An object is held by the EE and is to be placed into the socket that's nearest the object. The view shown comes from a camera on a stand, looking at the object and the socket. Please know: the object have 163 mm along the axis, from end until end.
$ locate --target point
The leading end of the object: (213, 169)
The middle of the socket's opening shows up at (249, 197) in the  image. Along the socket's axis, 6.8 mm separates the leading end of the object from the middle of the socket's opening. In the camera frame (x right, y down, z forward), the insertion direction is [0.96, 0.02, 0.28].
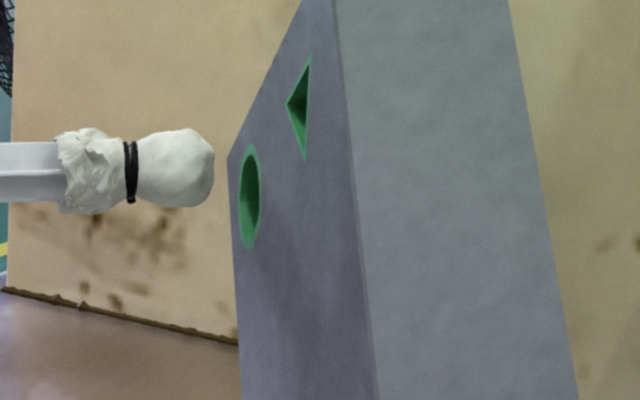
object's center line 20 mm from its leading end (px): (130, 171)
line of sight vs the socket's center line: 77°
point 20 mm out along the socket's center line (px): (164, 195)
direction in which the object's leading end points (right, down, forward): [0.96, -0.03, 0.28]
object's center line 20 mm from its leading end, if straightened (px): (130, 166)
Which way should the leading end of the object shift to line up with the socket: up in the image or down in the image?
down
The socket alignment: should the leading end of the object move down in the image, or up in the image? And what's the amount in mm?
down, 6.6 mm
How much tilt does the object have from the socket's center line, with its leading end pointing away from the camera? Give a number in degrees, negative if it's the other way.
0
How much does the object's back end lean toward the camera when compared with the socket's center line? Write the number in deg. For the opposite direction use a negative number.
0
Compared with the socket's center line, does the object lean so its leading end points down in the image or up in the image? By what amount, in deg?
up, 3°
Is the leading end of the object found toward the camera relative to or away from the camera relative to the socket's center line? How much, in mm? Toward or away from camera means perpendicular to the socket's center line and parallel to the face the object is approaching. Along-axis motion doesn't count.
away, 9.8 mm
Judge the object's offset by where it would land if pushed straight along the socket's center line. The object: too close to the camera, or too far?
Too far
